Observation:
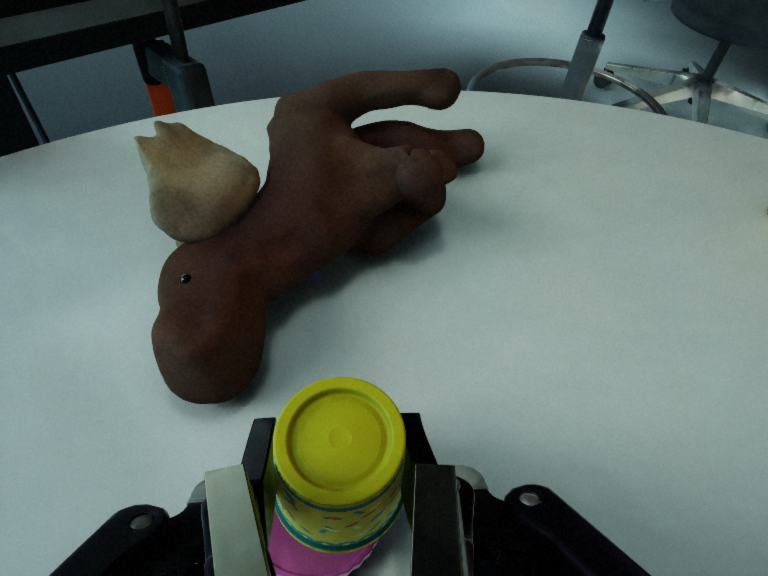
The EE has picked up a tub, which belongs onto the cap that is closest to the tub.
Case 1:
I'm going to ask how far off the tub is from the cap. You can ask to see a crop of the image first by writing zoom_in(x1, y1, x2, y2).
zoom_in(170, 236, 510, 576)
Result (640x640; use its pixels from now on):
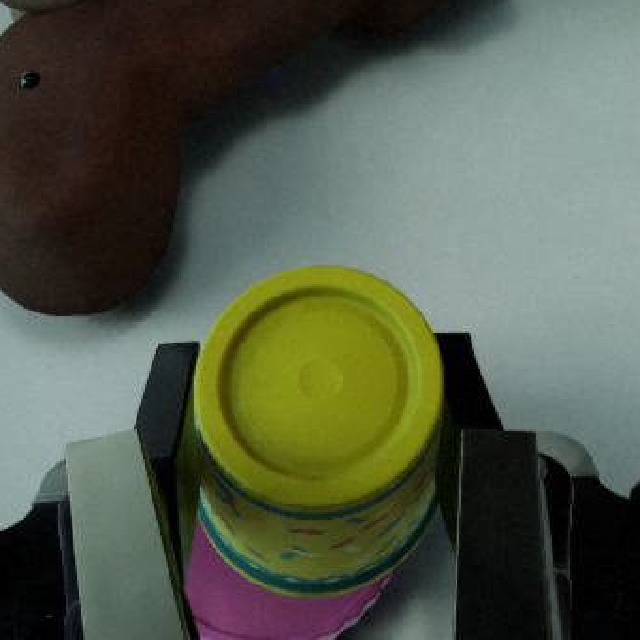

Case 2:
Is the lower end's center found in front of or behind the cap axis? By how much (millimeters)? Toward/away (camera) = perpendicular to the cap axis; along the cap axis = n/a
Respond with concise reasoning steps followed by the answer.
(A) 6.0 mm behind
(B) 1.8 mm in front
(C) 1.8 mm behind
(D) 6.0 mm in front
Lower end at (319, 460), cap at (274, 504)
Gap along the axis ≈ 16.7 mm
Pushed straight on, it lands at (318, 493)
Its miss has a component of 9.0 px away from the viewer
Scale that way ≈ 5.1 px/mm
Offset = 9.0 / 5.1 = 1.8 mm
=> C

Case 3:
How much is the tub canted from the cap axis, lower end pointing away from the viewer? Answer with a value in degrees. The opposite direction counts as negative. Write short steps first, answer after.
If it were straight, the tub would be seen about 21° from end-on
It's seen about 15° from end-on
Its rear end leans 21 - 15 = 6° toward the viewer, so its lower end points away from the viewer
=> 6

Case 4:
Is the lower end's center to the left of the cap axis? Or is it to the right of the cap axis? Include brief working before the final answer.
Lower end at (319, 460), cap at (274, 504)
Gap along the axis ≈ 16.7 mm
Pushed straight on, it lands at (318, 493)
Its miss has a component of 44.8 px to the right
Scale that way ≈ 5.07 px/mm
Offset = 44.8 / 5.07 = 8.8 mm
=> right

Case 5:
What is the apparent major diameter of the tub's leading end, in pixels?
261

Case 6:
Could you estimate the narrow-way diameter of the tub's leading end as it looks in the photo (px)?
248

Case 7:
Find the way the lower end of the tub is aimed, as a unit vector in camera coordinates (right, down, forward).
[-0.07, 0.56, 0.82]

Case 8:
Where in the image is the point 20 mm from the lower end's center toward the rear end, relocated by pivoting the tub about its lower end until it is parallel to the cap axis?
(321, 416)
